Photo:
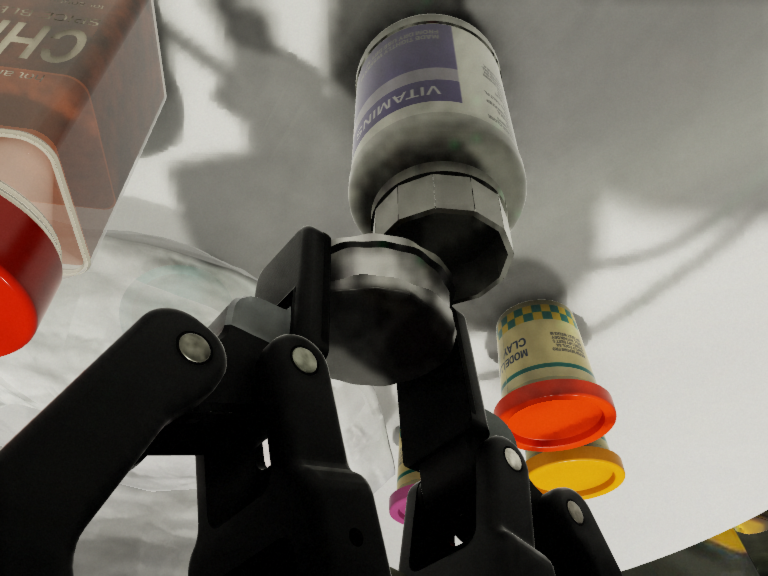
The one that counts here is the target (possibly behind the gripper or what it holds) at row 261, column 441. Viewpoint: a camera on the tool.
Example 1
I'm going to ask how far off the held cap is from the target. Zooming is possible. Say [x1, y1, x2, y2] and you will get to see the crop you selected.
[210, 140, 640, 570]
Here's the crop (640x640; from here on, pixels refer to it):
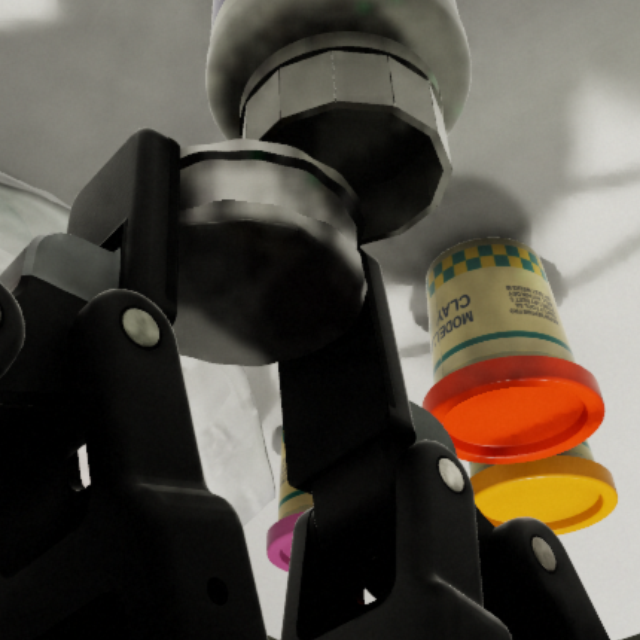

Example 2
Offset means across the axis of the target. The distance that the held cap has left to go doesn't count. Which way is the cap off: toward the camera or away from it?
Away from the camera, 6.8 mm.

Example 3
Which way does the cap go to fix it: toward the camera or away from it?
Toward the camera, 6.8 mm.

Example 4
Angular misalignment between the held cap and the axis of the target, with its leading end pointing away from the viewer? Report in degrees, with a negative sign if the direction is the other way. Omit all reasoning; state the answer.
0

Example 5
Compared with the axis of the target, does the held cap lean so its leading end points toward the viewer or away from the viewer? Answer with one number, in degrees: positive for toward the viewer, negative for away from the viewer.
0

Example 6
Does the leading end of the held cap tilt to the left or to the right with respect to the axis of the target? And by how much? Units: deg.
right, 1 degree
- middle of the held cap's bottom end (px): (242, 227)
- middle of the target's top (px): (345, 180)
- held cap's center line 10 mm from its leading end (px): (240, 275)
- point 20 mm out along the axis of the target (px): (353, 279)
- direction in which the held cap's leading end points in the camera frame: [0.02, -0.75, 0.66]
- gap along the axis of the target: 3.4 mm
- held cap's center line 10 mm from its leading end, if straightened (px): (241, 275)
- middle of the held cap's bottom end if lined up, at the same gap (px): (346, 196)
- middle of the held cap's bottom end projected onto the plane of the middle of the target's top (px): (242, 211)
